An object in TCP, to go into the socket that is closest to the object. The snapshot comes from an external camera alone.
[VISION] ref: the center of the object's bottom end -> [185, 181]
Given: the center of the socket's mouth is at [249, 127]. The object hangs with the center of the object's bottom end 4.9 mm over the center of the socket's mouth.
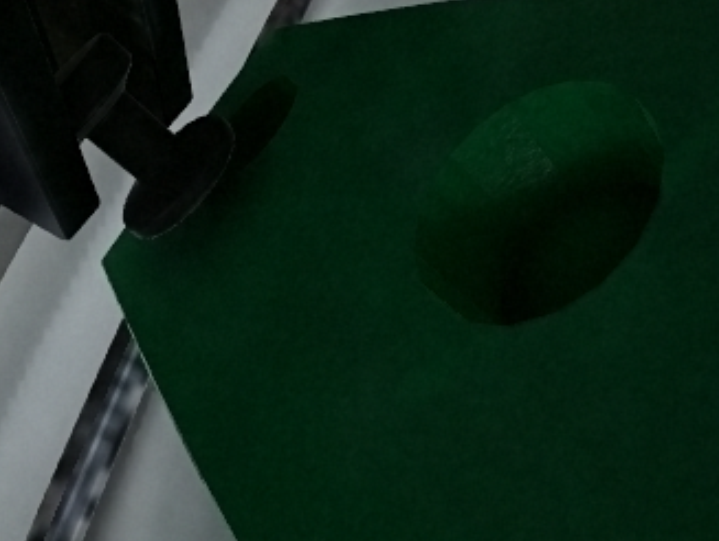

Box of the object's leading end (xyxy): [137, 126, 237, 241]
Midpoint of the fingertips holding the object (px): [83, 145]
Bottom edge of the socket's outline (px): [207, 181]
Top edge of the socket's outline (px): [291, 74]
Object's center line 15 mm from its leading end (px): [102, 111]
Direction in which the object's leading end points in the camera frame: [0.67, 0.61, 0.43]
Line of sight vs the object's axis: 70°
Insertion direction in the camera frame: [0.72, 0.57, 0.39]
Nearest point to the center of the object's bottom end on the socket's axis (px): [225, 107]
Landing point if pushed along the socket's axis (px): [211, 201]
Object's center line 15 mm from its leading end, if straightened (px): [97, 116]

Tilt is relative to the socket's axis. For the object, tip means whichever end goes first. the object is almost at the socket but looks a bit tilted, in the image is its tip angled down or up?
its tip is angled down.

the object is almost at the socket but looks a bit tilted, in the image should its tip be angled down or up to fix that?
its tip should be angled up.

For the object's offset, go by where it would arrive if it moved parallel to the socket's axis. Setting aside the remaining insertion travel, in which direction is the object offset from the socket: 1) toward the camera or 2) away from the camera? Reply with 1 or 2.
1

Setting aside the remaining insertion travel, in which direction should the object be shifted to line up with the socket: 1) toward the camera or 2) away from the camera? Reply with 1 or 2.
2

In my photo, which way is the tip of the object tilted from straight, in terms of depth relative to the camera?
Away from the camera

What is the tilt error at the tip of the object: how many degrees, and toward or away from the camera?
2° away from the camera
